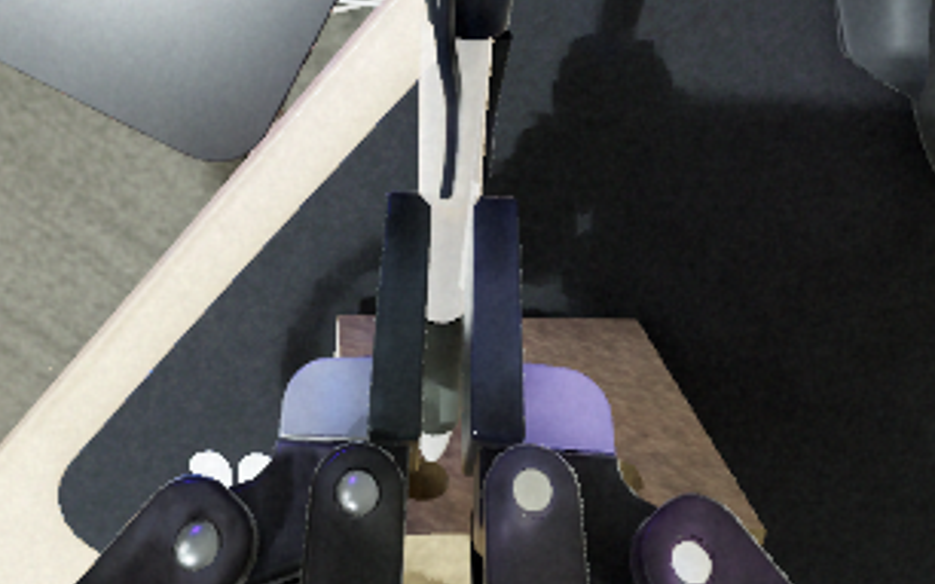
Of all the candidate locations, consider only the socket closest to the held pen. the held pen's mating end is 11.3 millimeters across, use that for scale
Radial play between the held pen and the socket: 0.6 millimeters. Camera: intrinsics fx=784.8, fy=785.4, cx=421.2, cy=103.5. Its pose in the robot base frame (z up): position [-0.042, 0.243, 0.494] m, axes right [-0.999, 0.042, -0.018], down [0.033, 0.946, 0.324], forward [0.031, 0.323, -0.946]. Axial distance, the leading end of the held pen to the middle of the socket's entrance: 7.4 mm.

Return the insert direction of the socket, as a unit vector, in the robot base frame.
[0.13, 0.99, 0.00]
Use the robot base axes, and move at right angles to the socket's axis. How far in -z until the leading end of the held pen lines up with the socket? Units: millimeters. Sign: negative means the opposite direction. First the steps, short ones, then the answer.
Move right ≈ -1.7 mm, along [-0.99, 0.13, 0.07]
Move away from the camera ≈ 0.0 mm, along [-0.07, 0.01, -1.00]
z: -1.7 × 0.07 + 0.0 × -1.0 = -0.1 mm
Answer: +0.1
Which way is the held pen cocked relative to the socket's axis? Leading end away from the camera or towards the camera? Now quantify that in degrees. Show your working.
If it were straight, the held pen would be seen about 47° from end-on
It's seen about 27° from end-on
Its rear end leans 47 - 27 = 20° towards the camera, so its leading end points away from the camera
Answer: Away, 20°
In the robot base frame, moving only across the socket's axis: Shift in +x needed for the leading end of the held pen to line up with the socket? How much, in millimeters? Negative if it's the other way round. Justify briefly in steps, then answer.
Move right ≈ -1.7 mm, along [-0.99, 0.13, 0.07]
Move away from the camera ≈ 0.0 mm, along [-0.07, 0.01, -1.00]
x: -1.7 × -0.99 + 0.0 × -0.07 = 1.7 mm
Answer: +1.7
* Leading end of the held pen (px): (431, 453)
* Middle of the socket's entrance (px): (421, 478)
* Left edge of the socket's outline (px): (394, 474)
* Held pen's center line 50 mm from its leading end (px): (441, 318)
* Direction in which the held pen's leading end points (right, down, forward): [-0.03, 0.78, 0.62]
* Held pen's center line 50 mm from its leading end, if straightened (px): (454, 258)
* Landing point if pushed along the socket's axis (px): (428, 479)
